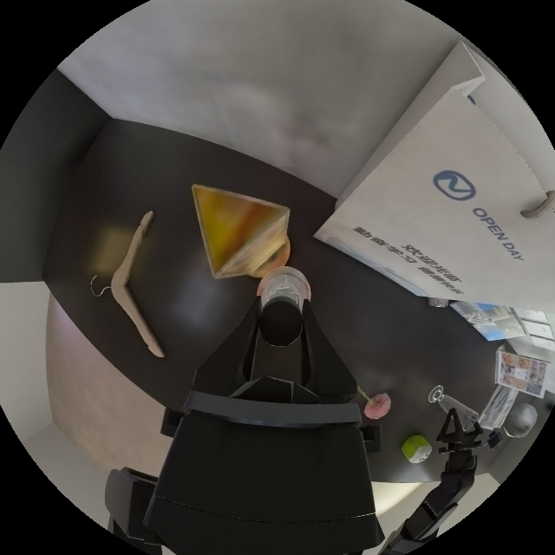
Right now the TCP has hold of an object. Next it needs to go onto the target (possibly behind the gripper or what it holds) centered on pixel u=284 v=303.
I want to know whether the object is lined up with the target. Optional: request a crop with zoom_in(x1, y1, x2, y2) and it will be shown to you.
zoom_in(220, 260, 320, 360)
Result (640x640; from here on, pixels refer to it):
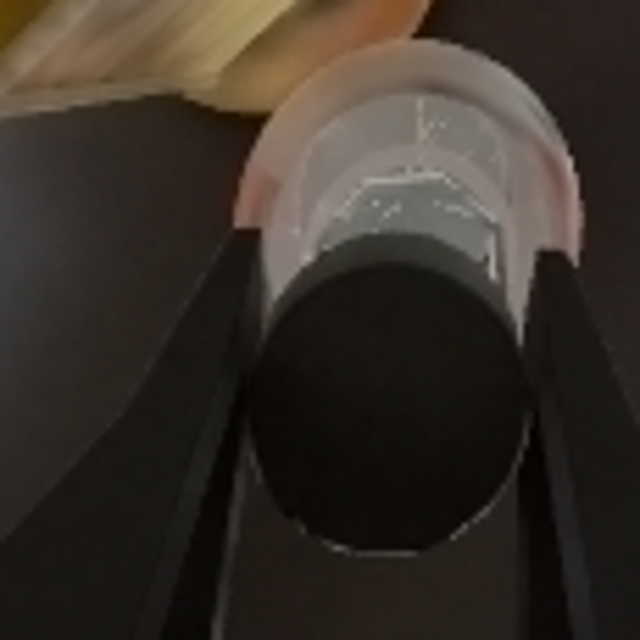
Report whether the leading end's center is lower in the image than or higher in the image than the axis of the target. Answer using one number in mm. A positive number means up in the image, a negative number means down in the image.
-7
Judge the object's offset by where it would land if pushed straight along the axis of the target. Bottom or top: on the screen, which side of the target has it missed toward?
bottom
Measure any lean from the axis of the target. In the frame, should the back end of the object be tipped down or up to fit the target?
up
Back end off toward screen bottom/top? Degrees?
Toward screen bottom, 5°
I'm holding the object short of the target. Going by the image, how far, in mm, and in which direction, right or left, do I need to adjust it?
3 mm, right
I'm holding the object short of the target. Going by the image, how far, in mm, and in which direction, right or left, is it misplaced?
3 mm, left
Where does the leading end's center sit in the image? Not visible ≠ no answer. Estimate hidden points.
[389, 373]
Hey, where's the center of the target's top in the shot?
[411, 276]
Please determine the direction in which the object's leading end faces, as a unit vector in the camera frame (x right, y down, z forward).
[0.03, -0.11, 0.99]
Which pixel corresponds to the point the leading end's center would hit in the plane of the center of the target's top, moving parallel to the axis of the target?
[390, 325]
